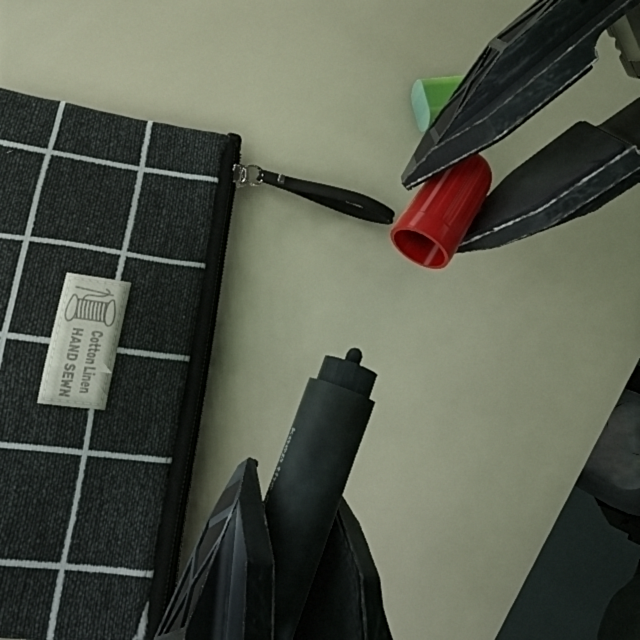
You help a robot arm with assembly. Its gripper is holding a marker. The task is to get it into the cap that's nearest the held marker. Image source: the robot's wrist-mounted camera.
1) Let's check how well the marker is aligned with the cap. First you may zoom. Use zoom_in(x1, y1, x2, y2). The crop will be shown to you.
zoom_in(140, 150, 530, 540)
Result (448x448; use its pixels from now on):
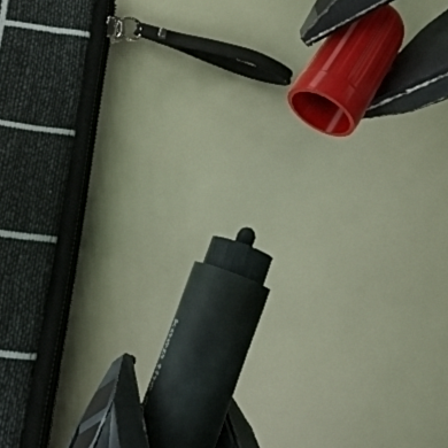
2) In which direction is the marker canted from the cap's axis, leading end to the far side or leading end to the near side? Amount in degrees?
Near side, 3°
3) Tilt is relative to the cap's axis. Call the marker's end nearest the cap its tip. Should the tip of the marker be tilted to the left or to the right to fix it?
The tip should be tilted to the right.
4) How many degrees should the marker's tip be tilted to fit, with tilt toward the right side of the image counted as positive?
12°
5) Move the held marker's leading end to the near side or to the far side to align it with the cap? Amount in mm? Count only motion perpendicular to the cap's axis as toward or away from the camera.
Far side, 0.4 mm
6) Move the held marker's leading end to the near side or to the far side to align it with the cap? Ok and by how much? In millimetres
Far side, 0.4 mm
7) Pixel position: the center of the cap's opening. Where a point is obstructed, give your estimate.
(320, 113)
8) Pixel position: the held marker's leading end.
(249, 227)
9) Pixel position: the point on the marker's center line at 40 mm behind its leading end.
(189, 392)
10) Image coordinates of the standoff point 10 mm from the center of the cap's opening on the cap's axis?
(300, 143)
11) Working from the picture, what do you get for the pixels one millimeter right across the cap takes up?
3.9
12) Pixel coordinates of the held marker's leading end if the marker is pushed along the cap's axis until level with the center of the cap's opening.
(321, 112)
